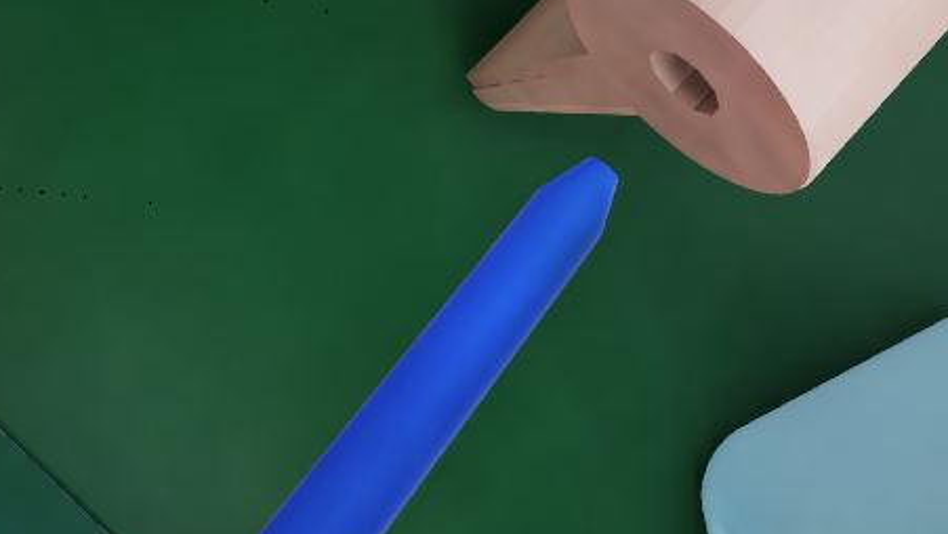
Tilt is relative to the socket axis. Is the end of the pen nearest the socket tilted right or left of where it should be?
left
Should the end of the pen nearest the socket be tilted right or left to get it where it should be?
right
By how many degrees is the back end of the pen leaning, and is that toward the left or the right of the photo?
5°, toward the right.
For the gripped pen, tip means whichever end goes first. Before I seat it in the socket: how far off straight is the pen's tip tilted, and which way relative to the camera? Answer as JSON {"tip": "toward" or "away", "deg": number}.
{"tip": "away", "deg": 2}
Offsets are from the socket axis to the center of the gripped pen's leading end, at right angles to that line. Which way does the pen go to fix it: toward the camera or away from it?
Toward the camera, 1.7 mm.
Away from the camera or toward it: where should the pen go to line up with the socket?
Toward it
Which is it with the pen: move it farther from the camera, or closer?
Move it closer to the camera, 1.7 mm.
